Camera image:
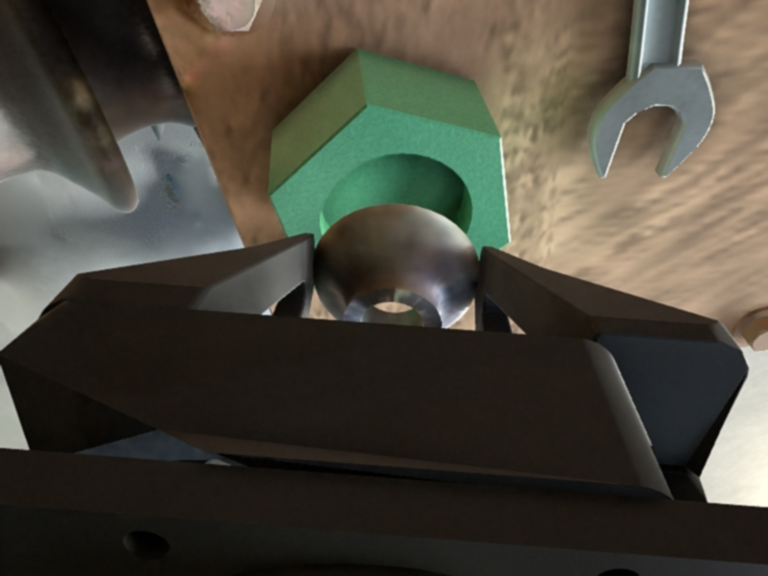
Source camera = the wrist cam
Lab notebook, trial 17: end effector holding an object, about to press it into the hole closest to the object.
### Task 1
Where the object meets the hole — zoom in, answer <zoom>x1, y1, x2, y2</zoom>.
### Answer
<zoom>180, 40, 520, 380</zoom>
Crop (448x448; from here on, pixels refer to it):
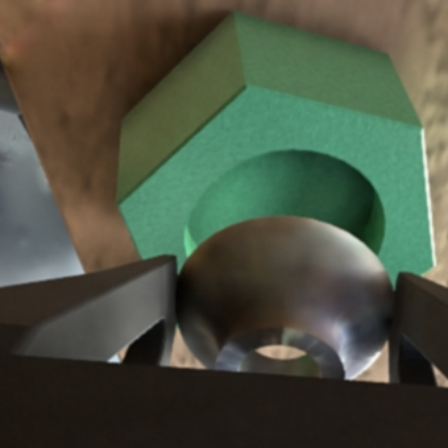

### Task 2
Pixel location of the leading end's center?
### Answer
(284, 299)

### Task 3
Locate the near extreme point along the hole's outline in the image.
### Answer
(270, 151)

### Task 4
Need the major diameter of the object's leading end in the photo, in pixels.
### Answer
215

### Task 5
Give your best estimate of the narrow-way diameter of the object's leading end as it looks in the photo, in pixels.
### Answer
160

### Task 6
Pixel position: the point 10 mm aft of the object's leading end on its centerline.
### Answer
(282, 334)

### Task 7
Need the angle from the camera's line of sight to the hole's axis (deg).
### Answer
38

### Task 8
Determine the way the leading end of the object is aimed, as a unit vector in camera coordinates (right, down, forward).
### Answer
[0.06, -0.69, 0.72]

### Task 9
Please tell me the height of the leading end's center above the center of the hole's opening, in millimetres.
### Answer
23.7

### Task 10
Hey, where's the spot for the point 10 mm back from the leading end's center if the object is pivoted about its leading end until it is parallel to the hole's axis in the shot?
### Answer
(290, 334)

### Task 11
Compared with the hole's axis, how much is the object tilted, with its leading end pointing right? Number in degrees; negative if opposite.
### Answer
9

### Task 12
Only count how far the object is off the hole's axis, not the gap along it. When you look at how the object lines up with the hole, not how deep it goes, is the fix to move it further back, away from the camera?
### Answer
Yes
